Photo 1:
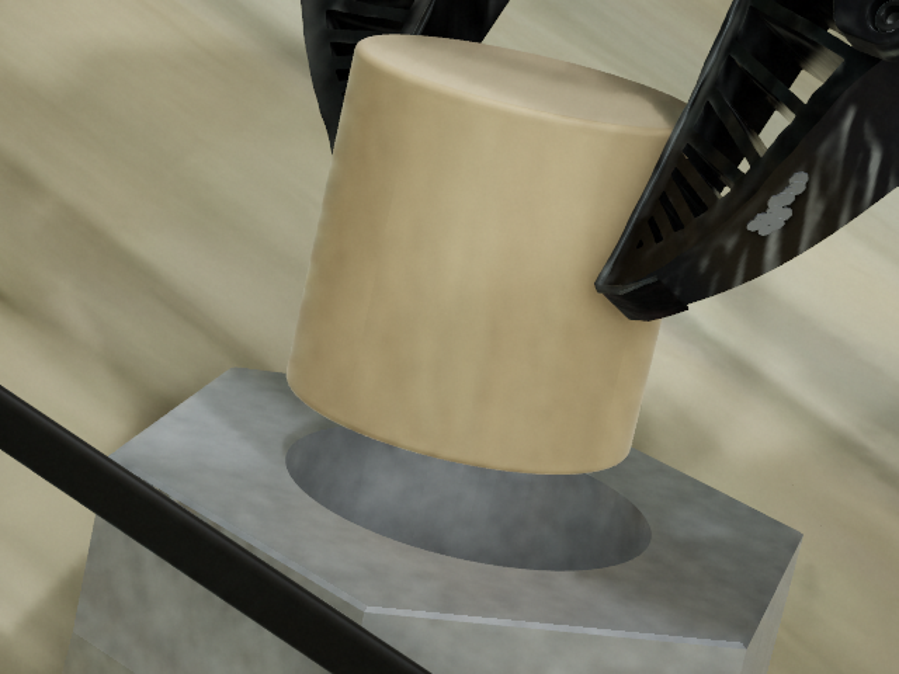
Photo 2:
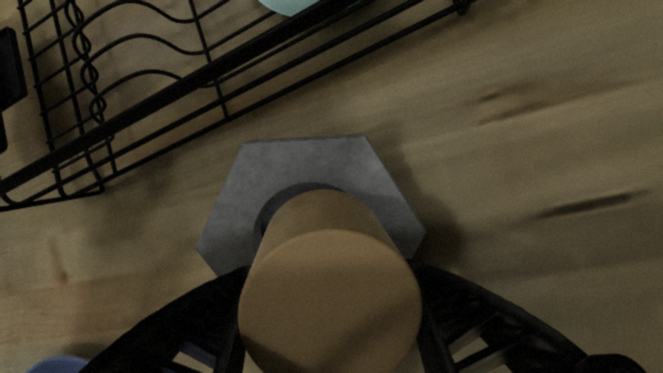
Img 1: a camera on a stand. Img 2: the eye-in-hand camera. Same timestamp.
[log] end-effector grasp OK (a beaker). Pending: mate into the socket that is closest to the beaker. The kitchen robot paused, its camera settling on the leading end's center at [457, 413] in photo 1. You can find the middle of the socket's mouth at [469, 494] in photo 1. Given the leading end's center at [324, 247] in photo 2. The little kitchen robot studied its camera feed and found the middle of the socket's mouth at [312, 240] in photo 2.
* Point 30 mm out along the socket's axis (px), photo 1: [508, 323]
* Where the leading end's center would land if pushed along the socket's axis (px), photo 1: [442, 480]

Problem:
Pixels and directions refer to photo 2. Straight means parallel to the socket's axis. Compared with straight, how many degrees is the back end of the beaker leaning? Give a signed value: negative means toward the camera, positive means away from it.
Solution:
+1.5°

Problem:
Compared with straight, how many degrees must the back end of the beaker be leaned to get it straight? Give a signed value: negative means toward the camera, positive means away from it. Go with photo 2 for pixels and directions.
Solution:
-1.5°

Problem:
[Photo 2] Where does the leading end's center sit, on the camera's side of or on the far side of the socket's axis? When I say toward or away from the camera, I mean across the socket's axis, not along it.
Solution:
Camera's side

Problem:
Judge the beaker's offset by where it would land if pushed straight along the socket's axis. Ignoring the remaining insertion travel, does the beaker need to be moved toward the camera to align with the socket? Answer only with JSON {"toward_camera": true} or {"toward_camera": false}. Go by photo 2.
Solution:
{"toward_camera": false}

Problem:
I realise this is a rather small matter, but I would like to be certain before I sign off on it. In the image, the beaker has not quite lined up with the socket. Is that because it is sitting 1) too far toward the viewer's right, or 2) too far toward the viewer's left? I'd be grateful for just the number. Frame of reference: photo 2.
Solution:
1

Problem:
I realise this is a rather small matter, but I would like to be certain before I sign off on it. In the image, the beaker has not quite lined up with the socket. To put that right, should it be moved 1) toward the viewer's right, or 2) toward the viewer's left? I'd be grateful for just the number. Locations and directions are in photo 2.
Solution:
2
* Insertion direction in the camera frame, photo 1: [-0.21, 0.94, 0.28]

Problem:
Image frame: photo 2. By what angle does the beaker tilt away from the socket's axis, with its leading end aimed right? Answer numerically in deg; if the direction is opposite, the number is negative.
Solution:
-1.4

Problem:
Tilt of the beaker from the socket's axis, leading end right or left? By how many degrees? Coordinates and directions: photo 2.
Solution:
1.4° left
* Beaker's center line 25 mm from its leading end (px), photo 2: [326, 271]
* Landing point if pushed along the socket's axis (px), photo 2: [323, 238]
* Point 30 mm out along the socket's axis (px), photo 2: [310, 264]
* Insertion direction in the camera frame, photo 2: [-0.04, -0.18, 0.98]
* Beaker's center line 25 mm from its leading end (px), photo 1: [490, 269]
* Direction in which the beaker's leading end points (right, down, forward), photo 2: [-0.07, -0.20, 0.98]
